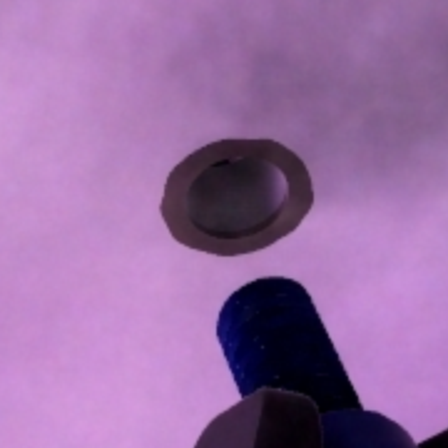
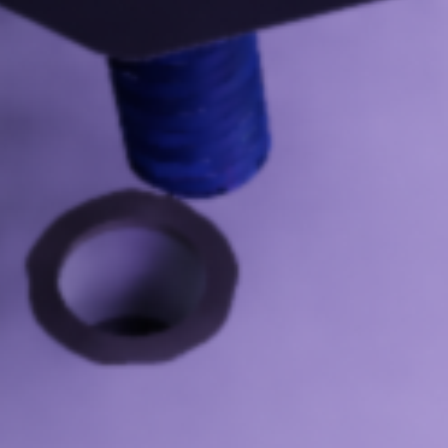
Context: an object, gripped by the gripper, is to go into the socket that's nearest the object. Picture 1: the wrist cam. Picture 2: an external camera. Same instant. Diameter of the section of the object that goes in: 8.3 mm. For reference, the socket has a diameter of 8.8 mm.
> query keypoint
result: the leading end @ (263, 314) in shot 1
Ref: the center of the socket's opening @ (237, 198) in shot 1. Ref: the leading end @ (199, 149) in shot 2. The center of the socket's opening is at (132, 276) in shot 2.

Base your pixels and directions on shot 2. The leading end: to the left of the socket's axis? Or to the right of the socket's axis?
Right
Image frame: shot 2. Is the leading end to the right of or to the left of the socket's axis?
Right
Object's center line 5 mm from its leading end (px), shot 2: (188, 90)
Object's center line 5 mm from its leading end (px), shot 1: (277, 351)
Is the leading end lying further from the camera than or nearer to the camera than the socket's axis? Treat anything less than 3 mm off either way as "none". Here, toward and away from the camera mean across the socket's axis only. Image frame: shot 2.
none
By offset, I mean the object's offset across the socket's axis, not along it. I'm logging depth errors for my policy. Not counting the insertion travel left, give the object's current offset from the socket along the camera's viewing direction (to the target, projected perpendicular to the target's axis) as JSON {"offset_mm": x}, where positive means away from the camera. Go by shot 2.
{"offset_mm": 1}
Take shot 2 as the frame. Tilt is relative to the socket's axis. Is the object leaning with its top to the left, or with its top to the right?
Top to the left
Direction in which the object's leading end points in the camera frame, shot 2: [0.19, 0.56, 0.81]
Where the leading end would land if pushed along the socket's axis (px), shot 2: (194, 259)
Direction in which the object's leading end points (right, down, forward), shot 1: [-0.25, -0.44, 0.86]
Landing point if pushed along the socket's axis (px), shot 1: (240, 233)
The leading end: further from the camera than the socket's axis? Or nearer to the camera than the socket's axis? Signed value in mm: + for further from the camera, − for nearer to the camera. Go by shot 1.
+4
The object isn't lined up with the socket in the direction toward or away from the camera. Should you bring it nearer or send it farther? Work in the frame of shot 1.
Nearer
